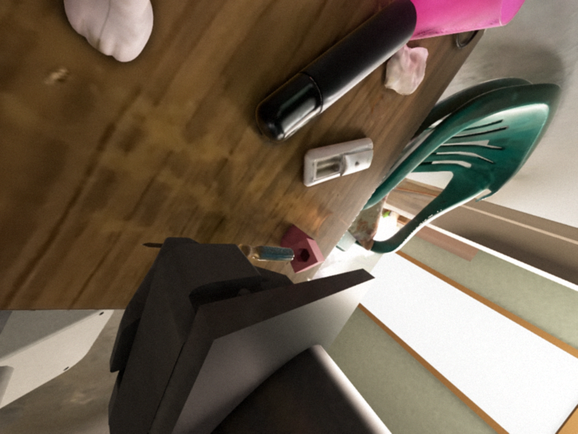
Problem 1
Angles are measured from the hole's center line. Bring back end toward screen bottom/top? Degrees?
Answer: Toward screen bottom, 3°

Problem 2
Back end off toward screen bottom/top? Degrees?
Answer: Toward screen top, 3°

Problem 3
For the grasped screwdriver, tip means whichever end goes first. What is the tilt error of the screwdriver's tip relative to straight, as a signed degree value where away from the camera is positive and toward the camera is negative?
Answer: -27°

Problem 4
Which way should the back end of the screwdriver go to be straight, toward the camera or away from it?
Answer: Toward the camera, by 27°.

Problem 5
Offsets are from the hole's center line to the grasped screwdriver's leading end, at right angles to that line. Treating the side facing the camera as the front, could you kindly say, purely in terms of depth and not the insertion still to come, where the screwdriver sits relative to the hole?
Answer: Behind it

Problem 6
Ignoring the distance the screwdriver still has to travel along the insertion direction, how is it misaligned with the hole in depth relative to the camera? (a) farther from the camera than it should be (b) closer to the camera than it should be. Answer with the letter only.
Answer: a

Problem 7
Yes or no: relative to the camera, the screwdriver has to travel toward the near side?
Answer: Yes
